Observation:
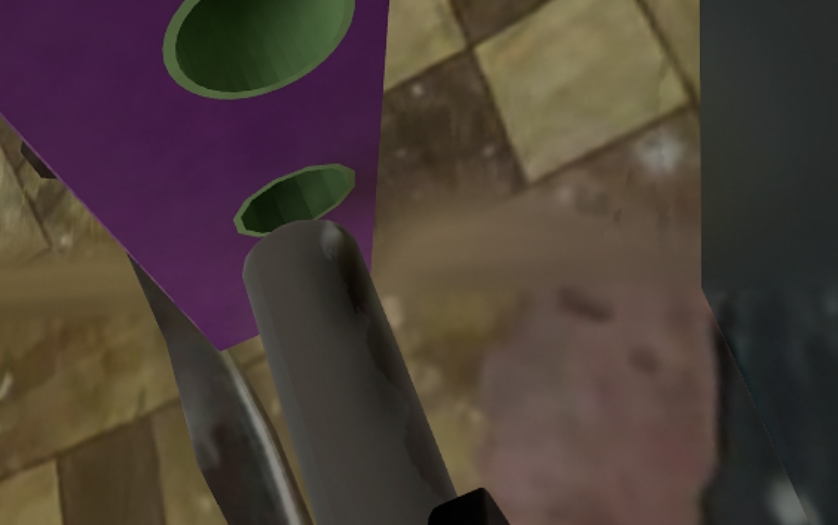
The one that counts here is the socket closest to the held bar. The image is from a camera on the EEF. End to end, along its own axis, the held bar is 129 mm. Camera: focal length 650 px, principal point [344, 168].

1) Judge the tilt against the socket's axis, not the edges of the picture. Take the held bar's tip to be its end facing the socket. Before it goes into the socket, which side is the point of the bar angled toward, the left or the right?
It's angled toward the right.
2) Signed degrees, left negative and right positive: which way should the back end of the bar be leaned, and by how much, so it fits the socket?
+4°
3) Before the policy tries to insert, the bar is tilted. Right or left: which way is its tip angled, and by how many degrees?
Right, 4 degrees
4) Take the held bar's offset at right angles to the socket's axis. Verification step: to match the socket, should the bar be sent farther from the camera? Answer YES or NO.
YES
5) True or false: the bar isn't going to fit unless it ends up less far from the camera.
False
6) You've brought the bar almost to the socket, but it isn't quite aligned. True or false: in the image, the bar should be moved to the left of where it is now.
False
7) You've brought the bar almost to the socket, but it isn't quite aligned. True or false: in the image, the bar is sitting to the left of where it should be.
True
